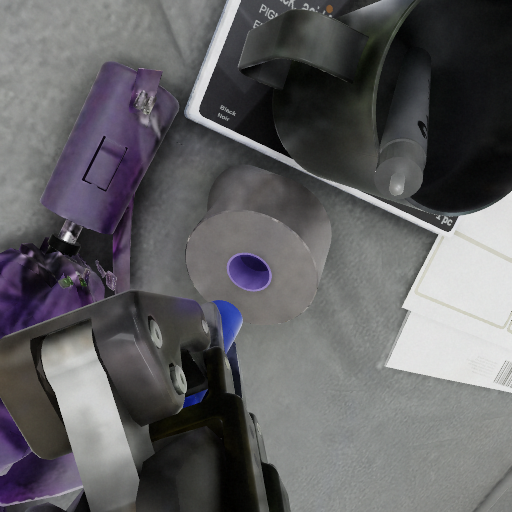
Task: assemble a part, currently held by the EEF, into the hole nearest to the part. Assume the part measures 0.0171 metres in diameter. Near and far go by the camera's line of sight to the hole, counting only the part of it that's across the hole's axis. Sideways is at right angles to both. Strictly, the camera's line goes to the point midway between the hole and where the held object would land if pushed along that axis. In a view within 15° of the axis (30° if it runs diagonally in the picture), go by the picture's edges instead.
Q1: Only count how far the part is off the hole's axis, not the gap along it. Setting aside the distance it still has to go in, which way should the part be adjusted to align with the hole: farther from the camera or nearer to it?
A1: Nearer

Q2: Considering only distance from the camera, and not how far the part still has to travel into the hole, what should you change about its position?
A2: Move it closer to the camera

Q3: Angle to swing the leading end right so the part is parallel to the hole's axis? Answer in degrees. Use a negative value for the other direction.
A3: -1

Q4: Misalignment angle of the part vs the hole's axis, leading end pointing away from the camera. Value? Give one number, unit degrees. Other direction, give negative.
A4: 1

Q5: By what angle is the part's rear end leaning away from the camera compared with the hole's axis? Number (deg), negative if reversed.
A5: -1

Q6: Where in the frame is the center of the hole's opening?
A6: (248, 272)

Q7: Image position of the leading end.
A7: (223, 315)

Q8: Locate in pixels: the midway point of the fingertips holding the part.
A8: (203, 337)

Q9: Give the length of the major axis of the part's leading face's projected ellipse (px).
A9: 40

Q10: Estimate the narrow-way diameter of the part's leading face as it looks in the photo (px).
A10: 29

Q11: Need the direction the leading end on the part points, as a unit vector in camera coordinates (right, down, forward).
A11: [0.29, -0.51, 0.81]

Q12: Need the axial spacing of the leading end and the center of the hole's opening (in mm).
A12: 26.3

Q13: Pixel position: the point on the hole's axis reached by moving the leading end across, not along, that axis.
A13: (230, 308)

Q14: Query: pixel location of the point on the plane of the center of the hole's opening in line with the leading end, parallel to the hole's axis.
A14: (242, 280)
